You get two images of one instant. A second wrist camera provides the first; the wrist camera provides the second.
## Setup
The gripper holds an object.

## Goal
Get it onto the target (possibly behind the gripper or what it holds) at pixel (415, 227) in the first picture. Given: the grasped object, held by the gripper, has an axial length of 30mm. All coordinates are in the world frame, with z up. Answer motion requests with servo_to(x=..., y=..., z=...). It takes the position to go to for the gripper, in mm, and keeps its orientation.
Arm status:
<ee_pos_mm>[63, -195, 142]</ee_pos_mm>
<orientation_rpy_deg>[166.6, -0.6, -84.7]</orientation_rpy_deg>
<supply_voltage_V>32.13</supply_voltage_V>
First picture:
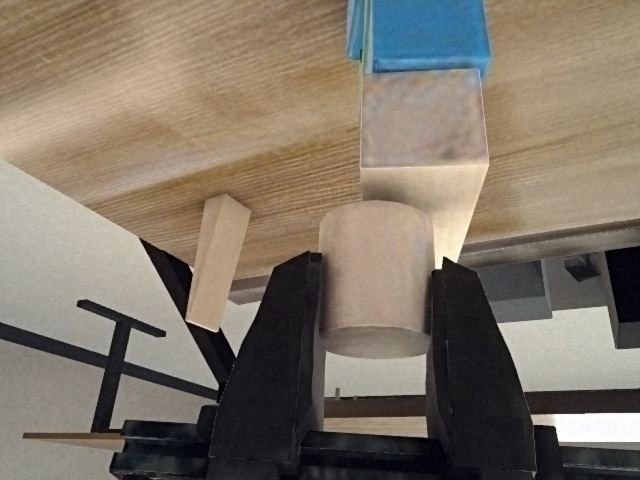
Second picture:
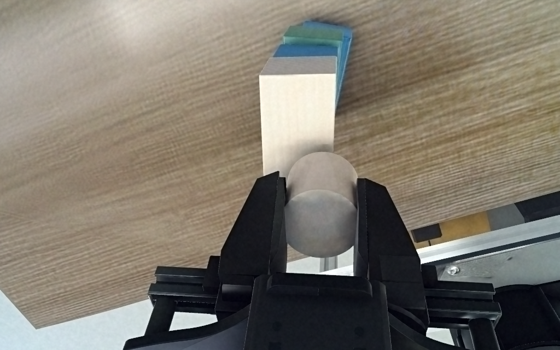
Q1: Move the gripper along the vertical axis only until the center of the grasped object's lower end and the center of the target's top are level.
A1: servo_to(x=63, y=-195, z=135)
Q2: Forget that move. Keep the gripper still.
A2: servo_to(x=63, y=-195, z=142)
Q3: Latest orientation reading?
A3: [166.6, -0.6, -84.7]
